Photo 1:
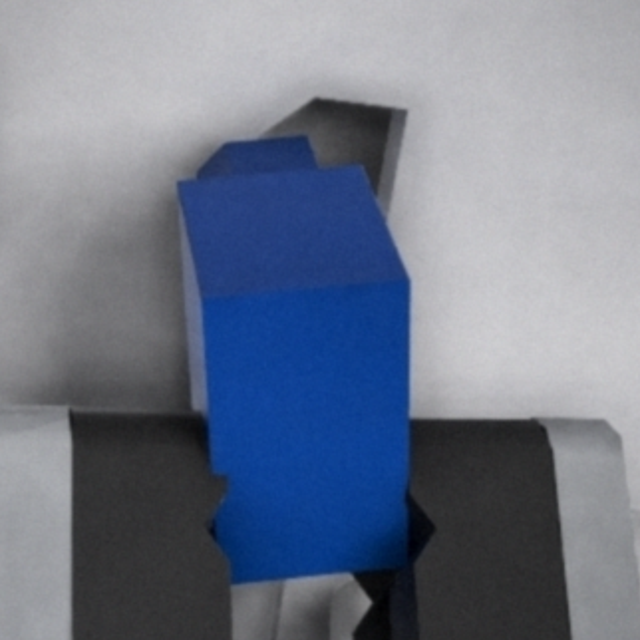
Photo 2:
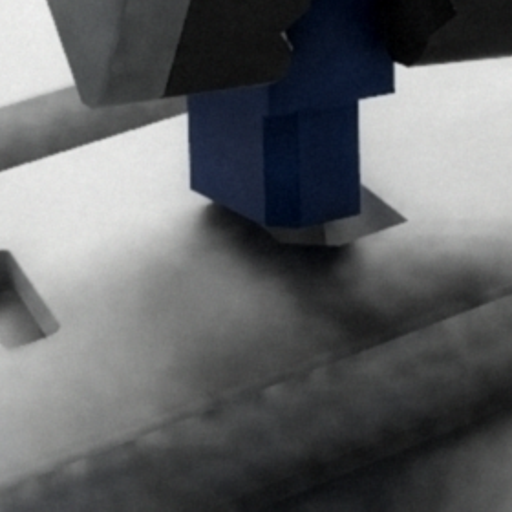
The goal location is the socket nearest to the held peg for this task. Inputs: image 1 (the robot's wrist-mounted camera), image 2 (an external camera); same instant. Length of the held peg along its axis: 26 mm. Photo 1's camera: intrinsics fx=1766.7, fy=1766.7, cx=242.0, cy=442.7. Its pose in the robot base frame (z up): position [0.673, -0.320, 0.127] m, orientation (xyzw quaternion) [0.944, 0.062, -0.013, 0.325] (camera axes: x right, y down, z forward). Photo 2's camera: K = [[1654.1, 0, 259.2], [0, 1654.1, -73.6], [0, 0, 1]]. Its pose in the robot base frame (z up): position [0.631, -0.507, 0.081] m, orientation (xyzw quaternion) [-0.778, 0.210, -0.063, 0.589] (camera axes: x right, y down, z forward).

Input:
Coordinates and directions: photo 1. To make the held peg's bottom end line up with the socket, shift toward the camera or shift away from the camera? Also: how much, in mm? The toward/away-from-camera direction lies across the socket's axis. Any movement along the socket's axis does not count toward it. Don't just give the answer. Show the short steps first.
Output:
Photo 1: leading end at (255, 244), socket at (317, 216)
Photo 2: leading end at (267, 198), socket at (305, 197)
Let g be the gap along the axis, d the offset away from photo 1's camera, and s the offset to the right in photo 1
s ≈ -4.3 mm
In photo 1 it looks 2.3 mm out along the axis: 0.51 g + 0.86 d + 0.03 s = 2.3
In photo 2 it looks 0.4 mm out along the axis: 0.89 g - 0.41 d + 0.18 s = 0.4
Solving: g = 2.1 mm, d = 1.6 mm
=> Toward, 1.6 mm
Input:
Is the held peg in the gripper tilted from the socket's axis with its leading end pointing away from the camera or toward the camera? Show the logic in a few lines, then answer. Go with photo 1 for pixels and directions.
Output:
Leading end at (255, 244)
20 mm back along its center line: (295, 385)
If it were straight, that would be at (237, 407)
The difference has a component of 23.0 px toward the camera
At about 12.61 px/mm, that's 23.0 / 12.61 = 1.8 mm
Its tail end leans asin(1.8 / 20) = 5° that way, so its leading end points away from the camera
=> Away
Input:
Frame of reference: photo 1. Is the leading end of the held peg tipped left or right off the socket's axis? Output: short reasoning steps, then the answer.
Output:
Leading end at (255, 244)
20 mm back along its center line: (295, 385)
If it were straight, that would be at (237, 407)
The difference has a component of 55.6 px right
At about 15.67 px/mm, that's 55.6 / 15.67 = 3.5 mm
Its tail end leans asin(3.5 / 20) = 10° that way, so its leading end points left
=> Left
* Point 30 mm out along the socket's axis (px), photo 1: (301, 471)
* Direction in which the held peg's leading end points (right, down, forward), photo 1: [-0.12, -0.54, 0.83]
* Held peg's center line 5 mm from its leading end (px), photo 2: (265, 141)
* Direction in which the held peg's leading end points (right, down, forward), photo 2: [0.03, 0.99, 0.14]
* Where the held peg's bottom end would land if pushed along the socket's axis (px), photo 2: (270, 220)
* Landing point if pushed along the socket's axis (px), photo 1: (257, 229)
